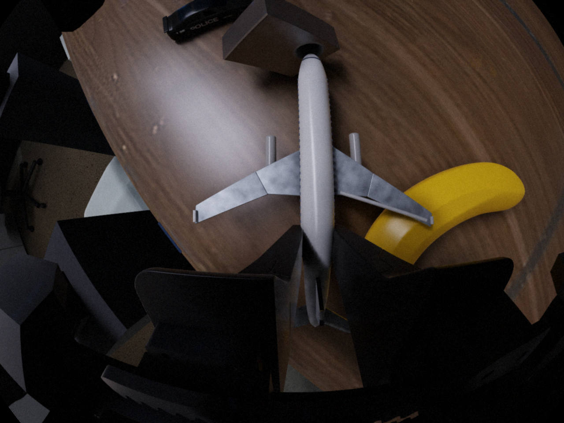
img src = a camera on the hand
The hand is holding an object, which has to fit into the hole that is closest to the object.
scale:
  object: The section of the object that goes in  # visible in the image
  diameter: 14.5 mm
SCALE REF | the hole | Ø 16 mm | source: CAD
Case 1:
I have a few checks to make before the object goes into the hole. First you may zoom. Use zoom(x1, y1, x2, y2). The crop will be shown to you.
zoom(250, 10, 370, 130)
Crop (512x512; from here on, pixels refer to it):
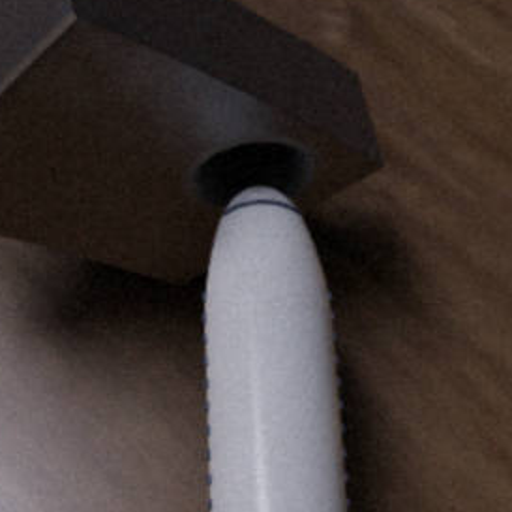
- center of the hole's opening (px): [253, 176]
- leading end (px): [258, 192]
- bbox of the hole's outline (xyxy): [194, 142, 313, 208]
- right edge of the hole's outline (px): [313, 167]
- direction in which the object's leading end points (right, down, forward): [-0.01, -1.00, 0.02]
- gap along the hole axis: 2.6 mm
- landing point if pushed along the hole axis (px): [255, 177]
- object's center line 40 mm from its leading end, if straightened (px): [312, 463]

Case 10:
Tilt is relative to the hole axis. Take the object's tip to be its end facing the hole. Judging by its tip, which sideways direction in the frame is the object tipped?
Right

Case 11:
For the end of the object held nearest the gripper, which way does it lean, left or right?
left

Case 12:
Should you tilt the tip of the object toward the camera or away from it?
toward
